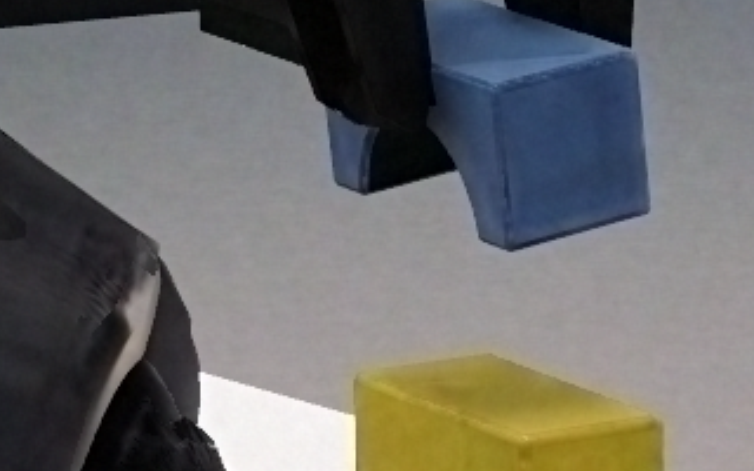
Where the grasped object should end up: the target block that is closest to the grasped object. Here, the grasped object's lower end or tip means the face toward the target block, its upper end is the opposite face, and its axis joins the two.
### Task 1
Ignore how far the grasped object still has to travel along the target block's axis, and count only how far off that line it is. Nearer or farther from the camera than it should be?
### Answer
farther
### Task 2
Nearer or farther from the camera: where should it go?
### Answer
nearer
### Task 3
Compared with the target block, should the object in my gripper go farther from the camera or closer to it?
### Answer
It should go closer to the camera.
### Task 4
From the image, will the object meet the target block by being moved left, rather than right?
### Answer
No
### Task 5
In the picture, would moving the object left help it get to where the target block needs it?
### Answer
No
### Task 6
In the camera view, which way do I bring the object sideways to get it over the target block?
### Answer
To the right
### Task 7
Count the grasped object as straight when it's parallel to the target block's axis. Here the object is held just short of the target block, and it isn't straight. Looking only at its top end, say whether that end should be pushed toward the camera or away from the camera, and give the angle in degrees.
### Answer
Away from the camera, 6°
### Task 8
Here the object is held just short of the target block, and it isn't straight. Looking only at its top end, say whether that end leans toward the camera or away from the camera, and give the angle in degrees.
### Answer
Toward the camera, 6°
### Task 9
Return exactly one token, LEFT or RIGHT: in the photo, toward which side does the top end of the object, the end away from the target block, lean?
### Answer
LEFT
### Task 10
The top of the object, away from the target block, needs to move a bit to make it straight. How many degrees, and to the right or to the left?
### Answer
5° to the right
